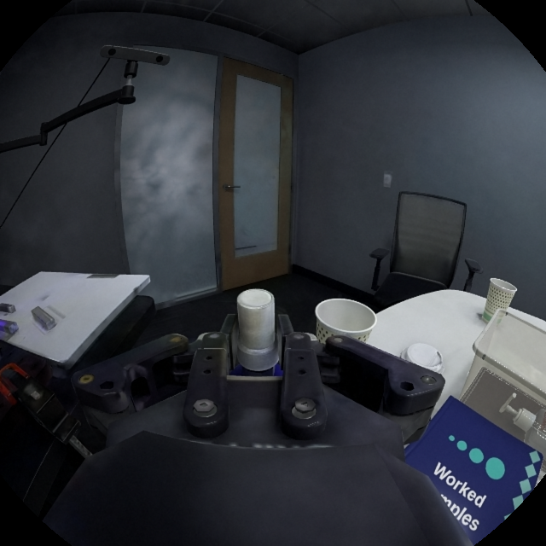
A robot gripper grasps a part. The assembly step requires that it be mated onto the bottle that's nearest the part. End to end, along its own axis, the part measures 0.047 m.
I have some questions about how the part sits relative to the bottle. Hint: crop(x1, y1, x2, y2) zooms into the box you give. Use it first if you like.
crop(200, 290, 320, 410)
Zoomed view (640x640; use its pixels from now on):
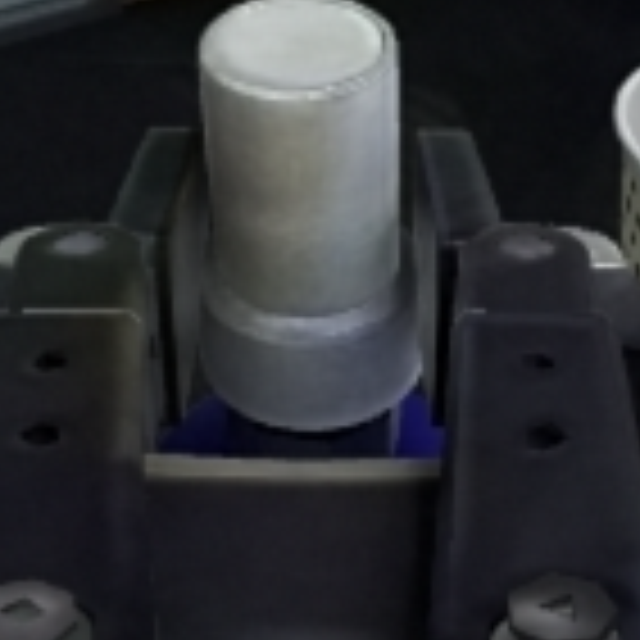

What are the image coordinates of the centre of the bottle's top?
(313,381)

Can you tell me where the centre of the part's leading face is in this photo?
(313,348)

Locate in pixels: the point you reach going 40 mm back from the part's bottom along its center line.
(300,93)

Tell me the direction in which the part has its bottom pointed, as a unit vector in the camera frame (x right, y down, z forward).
[0.00, 0.90, 0.43]

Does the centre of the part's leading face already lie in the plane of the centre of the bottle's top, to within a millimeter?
no

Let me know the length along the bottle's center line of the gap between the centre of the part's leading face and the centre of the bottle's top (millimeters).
5.6 mm

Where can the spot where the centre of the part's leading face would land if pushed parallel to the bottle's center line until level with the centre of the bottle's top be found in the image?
(313,380)

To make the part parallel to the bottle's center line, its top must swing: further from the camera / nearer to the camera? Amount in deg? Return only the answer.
further, 5.1°

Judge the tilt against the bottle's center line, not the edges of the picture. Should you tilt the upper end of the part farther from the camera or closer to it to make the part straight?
farther
